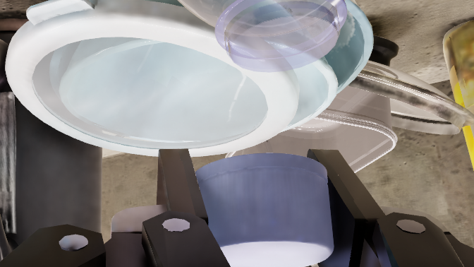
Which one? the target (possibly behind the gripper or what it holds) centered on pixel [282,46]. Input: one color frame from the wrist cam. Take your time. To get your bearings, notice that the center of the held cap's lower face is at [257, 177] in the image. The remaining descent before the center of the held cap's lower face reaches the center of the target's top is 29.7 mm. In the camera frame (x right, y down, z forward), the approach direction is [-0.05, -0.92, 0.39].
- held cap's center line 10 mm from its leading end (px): [260, 219]
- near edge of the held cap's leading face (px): [251, 153]
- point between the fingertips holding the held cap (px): [243, 185]
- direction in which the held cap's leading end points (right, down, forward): [0.00, -0.93, 0.38]
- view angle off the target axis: 60°
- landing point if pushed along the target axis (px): [242, 62]
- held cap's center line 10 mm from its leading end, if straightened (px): [263, 219]

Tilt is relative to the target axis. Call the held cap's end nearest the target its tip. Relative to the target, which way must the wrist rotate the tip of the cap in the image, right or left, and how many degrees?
Left, 3 degrees

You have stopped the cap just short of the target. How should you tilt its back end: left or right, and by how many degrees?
Right, 3°

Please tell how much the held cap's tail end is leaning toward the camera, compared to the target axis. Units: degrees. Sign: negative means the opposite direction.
0

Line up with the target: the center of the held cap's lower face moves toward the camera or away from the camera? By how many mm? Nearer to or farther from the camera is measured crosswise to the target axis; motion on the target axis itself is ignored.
toward, 4.4 mm

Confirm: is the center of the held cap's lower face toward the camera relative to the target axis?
no
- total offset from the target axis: 10.9 mm
